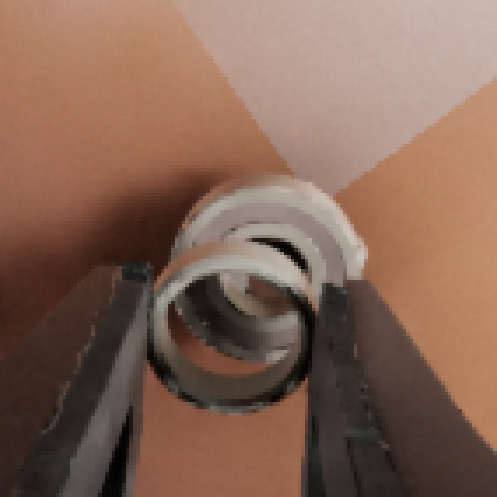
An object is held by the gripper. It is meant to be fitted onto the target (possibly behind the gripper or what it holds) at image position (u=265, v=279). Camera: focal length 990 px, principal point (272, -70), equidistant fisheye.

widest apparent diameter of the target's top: 193 px
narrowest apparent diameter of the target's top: 177 px
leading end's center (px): (233, 314)

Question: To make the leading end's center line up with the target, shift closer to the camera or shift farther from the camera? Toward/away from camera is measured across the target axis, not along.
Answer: closer

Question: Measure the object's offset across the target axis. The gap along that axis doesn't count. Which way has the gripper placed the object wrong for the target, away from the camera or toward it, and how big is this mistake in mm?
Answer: Away from the camera, 1.9 mm.
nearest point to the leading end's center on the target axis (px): (263, 301)
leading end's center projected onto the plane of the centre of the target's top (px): (236, 292)

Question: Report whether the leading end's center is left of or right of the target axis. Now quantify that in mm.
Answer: 3.1 mm left

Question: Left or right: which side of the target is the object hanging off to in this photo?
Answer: left
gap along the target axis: 7.0 mm
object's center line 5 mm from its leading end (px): (231, 332)
